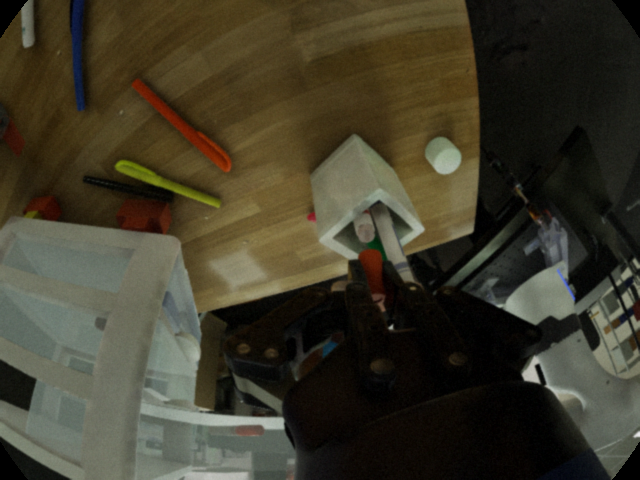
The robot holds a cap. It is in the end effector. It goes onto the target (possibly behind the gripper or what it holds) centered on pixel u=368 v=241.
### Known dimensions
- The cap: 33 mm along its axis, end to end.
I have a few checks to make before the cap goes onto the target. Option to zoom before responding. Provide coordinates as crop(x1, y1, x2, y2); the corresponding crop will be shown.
crop(330, 200, 430, 300)
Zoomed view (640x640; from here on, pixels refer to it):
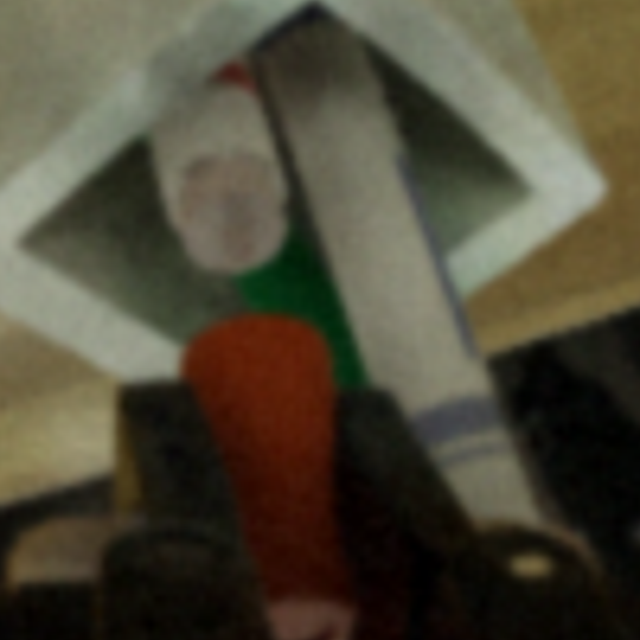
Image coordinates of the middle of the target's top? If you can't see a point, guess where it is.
[244, 264]
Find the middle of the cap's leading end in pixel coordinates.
[254, 361]
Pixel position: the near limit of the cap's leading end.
[240, 314]
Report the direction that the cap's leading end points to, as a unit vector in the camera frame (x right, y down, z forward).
[0.02, -0.73, 0.68]
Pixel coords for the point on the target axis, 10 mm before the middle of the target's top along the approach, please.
[263, 332]
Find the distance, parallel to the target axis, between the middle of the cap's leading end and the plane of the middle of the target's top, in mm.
15.6 mm
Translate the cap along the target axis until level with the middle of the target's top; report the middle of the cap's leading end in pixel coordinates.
[223, 253]
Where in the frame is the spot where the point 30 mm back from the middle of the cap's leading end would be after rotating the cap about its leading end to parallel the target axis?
[319, 606]
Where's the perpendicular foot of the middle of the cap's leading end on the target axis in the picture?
[275, 372]
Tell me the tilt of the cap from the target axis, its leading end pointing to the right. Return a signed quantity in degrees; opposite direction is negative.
6
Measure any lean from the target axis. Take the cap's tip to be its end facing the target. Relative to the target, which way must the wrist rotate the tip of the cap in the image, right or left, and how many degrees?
Left, 6 degrees
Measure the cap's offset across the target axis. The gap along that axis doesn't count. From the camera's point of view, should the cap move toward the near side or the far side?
Toward the far side.
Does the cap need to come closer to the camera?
No.
